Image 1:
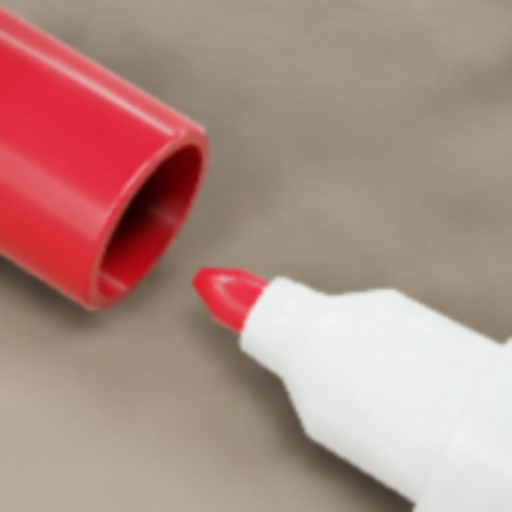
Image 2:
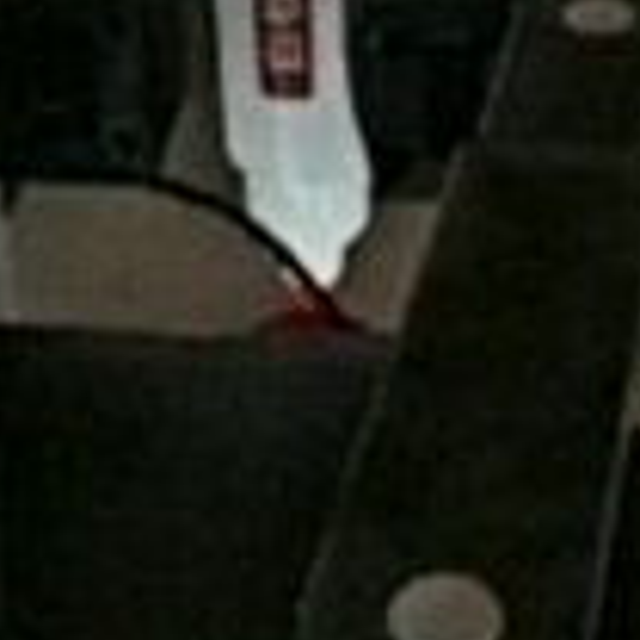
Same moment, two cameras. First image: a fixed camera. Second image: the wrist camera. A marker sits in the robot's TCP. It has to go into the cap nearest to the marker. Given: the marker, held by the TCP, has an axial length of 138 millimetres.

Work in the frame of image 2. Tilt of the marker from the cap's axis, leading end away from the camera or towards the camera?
away

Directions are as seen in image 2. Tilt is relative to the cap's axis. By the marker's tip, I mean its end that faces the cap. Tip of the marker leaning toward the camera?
No

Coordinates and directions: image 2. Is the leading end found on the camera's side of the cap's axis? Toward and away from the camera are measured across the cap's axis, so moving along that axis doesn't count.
no
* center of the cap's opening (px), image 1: [151, 221]
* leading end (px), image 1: [198, 276]
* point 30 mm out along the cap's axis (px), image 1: [480, 425]
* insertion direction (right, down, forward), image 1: [-0.84, -0.51, 0.17]
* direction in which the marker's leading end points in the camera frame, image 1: [-0.85, -0.47, 0.22]
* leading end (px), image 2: [312, 305]
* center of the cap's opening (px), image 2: [310, 351]
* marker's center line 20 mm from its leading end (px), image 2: [306, 172]
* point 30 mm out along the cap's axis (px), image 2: [298, 139]
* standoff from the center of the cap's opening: 5.2 mm
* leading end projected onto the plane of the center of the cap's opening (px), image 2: [314, 339]
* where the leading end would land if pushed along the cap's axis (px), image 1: [143, 242]
